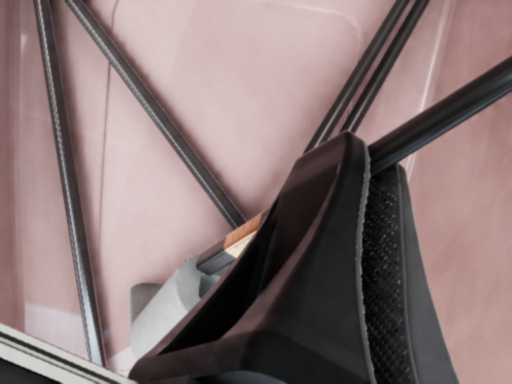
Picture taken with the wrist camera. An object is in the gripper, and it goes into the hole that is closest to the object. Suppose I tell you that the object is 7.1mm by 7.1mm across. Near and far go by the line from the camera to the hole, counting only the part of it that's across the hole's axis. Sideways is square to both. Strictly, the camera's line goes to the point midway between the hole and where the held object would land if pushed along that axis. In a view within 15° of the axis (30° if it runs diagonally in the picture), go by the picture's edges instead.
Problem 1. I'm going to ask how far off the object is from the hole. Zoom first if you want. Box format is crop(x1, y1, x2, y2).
crop(150, 230, 270, 350)
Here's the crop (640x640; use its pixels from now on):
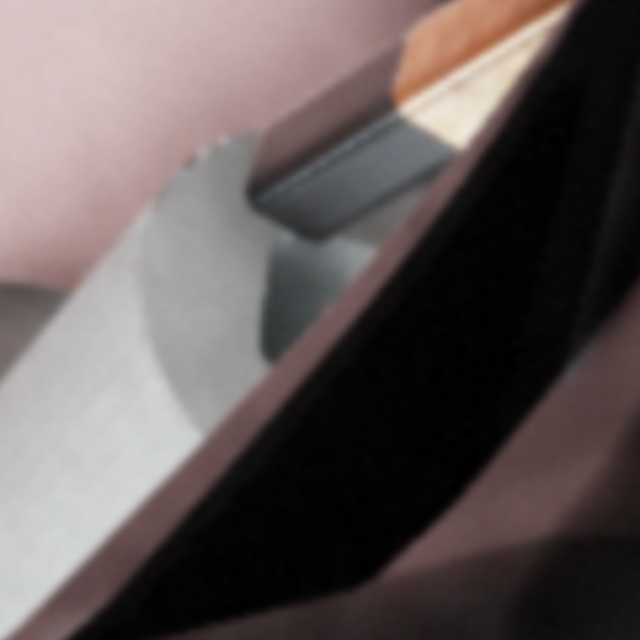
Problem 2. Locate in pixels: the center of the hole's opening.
(345, 317)
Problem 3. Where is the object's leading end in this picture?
(292, 185)
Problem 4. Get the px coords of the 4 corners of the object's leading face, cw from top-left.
(262, 116), (348, 165), (323, 254), (234, 206)
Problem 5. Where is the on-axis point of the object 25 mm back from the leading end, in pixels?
(511, 48)
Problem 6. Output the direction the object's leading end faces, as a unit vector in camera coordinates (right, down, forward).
[-0.59, 0.42, 0.69]
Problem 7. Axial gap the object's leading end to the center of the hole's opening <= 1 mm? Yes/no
yes
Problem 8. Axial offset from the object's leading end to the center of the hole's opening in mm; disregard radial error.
0.7 mm
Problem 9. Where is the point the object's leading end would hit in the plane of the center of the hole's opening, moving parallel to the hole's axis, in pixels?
(288, 190)
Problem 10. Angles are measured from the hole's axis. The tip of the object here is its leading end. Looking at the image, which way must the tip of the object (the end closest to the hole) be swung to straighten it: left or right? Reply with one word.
right
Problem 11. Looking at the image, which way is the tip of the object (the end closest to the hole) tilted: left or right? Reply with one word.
left
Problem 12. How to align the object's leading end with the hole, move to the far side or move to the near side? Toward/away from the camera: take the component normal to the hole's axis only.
near side
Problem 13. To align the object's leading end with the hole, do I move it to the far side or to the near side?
near side
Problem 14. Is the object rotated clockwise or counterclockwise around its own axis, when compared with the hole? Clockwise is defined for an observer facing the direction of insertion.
clockwise
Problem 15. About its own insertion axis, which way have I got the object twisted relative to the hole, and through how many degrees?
Clockwise, through 6 degrees.
